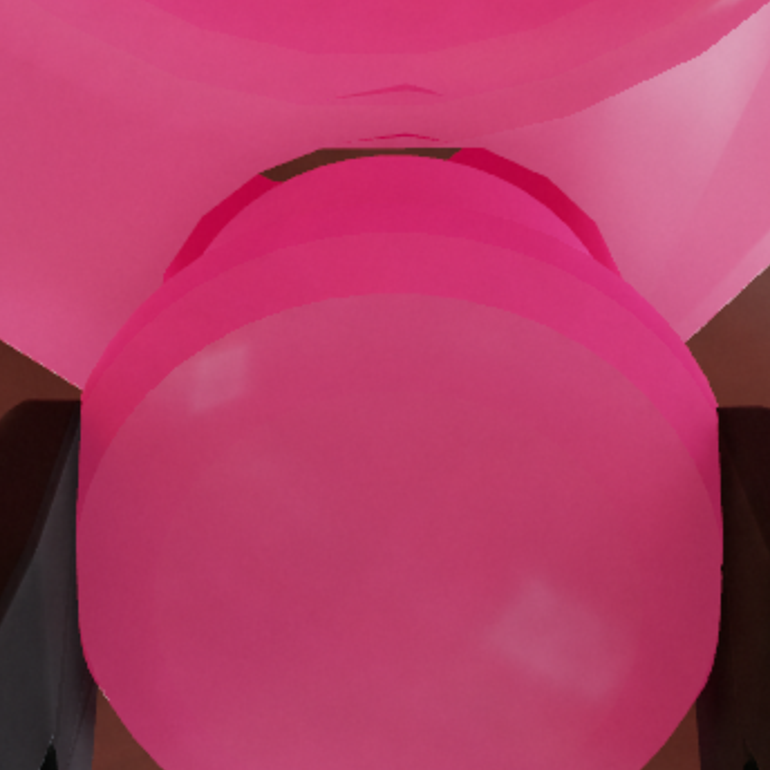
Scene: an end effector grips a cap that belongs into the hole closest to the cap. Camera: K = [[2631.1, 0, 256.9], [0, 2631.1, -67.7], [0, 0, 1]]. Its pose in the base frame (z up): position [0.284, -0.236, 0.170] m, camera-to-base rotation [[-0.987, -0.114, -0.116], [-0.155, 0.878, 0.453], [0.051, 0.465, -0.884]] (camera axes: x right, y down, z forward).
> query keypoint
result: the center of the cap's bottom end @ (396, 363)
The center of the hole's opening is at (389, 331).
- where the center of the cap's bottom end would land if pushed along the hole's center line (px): (387, 303)
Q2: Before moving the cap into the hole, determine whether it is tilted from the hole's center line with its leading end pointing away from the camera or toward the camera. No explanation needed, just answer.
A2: away
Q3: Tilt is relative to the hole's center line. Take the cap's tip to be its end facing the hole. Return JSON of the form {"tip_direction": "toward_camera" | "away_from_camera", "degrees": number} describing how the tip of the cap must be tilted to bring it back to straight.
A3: {"tip_direction": "toward_camera", "degrees": 10}
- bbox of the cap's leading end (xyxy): [172, 154, 623, 561]
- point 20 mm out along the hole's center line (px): (432, 603)
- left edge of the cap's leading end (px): (174, 390)
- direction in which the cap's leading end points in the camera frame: [0.05, -0.31, 0.95]
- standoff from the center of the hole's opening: 5 mm
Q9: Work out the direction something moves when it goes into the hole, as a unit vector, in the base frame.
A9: [0.00, 0.00, -1.00]
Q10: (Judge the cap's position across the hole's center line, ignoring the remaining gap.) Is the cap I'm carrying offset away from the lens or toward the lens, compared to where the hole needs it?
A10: It's offset toward the lens.
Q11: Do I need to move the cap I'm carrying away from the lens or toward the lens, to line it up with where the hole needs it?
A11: I need to move it away from the lens.
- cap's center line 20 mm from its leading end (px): (396, 587)
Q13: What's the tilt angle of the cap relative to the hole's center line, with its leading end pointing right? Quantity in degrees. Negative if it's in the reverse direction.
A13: 4
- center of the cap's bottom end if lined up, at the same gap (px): (399, 391)
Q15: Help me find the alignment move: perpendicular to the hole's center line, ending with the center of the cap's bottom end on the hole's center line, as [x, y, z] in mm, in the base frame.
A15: [-0.4, 1.7, 0.0]
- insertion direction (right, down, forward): [-0.05, -0.46, 0.88]
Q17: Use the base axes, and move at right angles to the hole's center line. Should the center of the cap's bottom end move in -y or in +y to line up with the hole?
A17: +y
